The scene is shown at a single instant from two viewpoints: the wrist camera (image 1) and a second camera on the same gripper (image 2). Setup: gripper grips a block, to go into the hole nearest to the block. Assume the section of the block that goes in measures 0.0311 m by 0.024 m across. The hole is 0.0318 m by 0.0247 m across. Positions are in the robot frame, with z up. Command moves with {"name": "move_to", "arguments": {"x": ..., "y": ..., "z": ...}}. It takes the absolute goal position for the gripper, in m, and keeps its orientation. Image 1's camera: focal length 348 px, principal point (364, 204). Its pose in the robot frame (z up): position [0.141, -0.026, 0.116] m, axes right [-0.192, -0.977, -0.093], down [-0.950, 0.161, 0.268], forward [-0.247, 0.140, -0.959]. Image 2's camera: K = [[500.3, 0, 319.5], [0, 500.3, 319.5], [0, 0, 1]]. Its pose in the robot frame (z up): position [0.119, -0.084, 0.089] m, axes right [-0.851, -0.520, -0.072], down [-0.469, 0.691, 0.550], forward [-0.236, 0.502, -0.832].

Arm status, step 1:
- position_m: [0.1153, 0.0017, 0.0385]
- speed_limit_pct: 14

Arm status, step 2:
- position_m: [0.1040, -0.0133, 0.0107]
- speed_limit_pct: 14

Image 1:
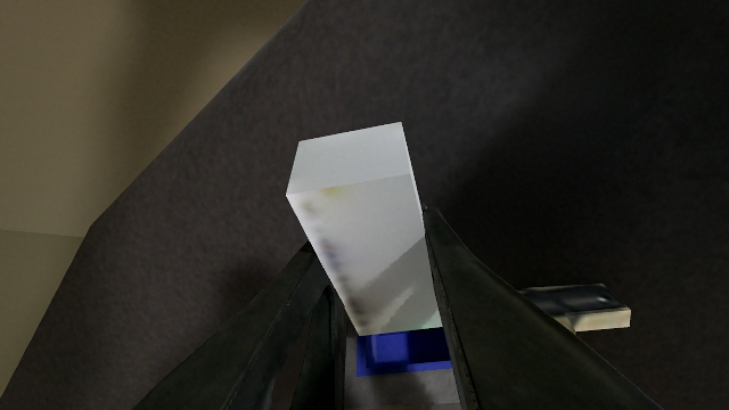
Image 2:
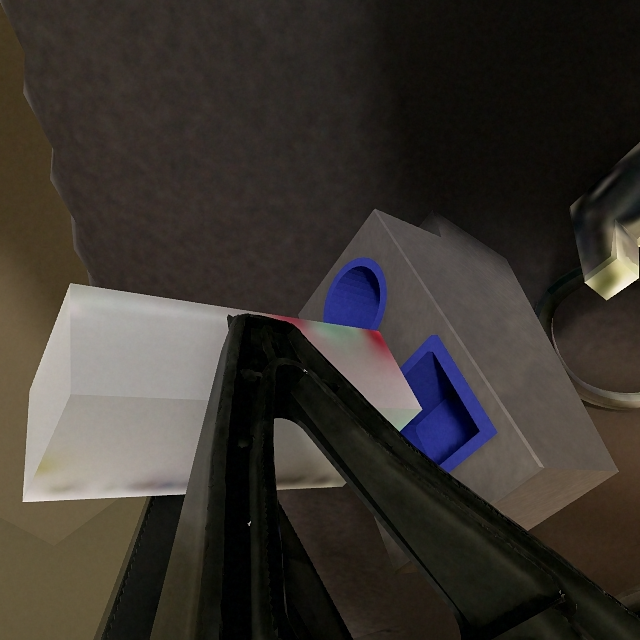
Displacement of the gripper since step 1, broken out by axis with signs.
[-0.0113, -0.0150, -0.0278]

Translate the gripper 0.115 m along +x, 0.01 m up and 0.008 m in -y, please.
{"name": "move_to", "arguments": {"x": 0.2190, "y": -0.0213, "z": 0.0207}}

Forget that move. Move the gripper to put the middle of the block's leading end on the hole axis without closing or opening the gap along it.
{"name": "move_to", "arguments": {"x": 0.1023, "y": -0.0132, "z": 0.0143}}
